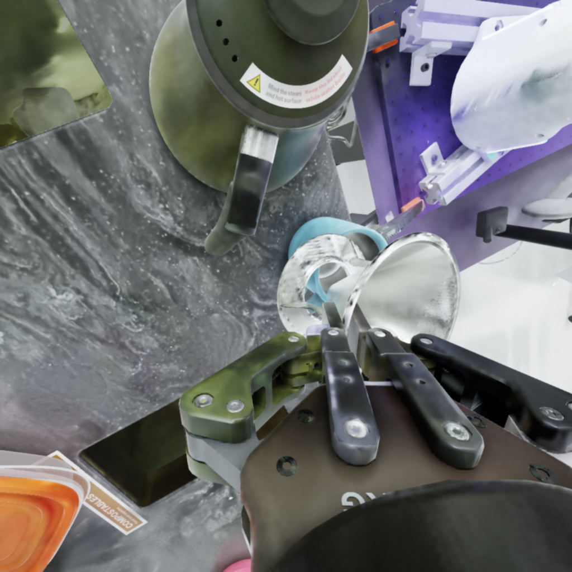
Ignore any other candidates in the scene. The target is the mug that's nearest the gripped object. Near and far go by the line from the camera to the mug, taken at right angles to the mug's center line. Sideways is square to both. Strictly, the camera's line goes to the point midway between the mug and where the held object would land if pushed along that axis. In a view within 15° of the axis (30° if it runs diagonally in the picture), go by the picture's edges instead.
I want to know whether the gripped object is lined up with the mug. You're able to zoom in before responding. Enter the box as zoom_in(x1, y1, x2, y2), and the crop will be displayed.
zoom_in(130, 160, 420, 450)
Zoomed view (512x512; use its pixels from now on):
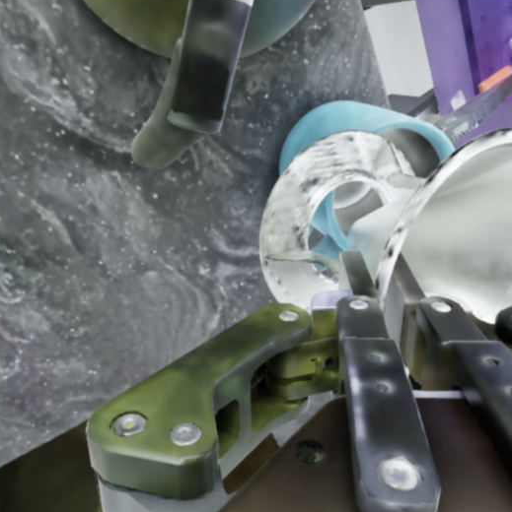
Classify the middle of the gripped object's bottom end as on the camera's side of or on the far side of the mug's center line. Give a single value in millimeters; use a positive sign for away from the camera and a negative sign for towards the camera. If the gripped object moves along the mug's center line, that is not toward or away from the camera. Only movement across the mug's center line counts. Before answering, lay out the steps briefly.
Leading end at x=346, y=230, mug at x=397, y=195
Gap along the axis ≈ 16.2 mm
Pushed straight on, it lands at x=333, y=219
Its miss has a component of 39.8 px towards the camera
Scale that way ≈ 1.6 px/mm
Offset = 39.8 / 1.6 = 24.9 mm
Answer: -24.9
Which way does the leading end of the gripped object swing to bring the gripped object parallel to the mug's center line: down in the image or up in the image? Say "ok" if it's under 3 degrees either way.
up
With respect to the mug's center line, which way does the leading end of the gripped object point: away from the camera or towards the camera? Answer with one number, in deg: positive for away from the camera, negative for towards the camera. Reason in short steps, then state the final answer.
Leading end at x=346, y=230
50 mm back along its center line: x=423, y=260
If it were straight, that would be at x=400, y=272
The difference has a component of 14.3 px away from the camera
At about 1.95 px/mm, that's 14.3 / 1.95 = 7.3 mm
Its back end leans asin(7.3 / 50) = 8° that way, so its leading end points towards the camera
Answer: -8
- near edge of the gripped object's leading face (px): x=274, y=185
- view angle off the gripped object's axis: 41 degrees
